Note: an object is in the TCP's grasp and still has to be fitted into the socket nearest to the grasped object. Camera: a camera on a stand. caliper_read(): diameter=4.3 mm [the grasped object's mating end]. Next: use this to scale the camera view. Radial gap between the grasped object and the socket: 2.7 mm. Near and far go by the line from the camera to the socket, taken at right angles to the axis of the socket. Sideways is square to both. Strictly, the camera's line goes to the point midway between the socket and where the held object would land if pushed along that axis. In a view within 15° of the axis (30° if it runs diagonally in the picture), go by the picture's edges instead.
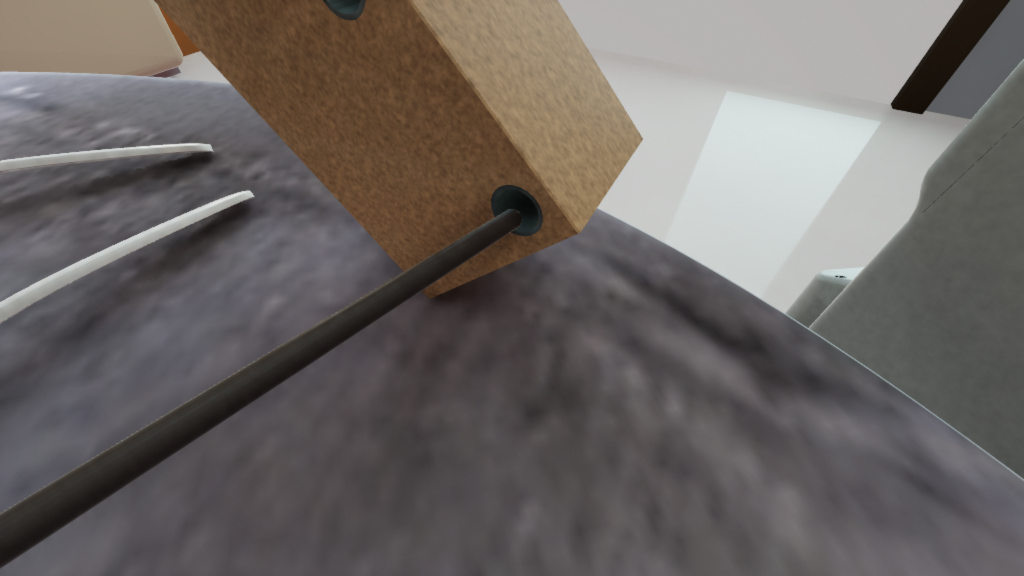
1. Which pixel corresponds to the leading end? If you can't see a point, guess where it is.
x=516, y=216

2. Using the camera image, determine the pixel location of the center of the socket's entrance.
x=516, y=211

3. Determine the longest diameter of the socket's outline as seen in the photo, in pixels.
50 px

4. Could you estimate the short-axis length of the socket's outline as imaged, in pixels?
36 px

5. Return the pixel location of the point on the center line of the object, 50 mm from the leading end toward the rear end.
x=263, y=375

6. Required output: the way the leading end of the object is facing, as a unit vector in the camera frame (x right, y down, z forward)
[0.69, -0.52, 0.51]

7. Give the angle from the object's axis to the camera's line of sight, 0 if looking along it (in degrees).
53 degrees

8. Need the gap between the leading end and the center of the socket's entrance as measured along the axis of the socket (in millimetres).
0.7 mm

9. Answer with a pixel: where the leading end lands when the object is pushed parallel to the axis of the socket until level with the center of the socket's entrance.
x=518, y=214

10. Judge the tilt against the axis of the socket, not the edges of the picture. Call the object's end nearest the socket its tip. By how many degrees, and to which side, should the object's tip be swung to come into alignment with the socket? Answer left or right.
13 degrees, left

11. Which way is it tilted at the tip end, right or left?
right

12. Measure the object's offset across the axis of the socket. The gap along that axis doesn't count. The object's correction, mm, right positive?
-0.7 mm

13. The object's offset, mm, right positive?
0.7 mm

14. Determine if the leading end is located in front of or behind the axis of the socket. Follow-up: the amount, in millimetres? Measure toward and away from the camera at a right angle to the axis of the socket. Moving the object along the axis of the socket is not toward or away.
Behind, 0.1 mm
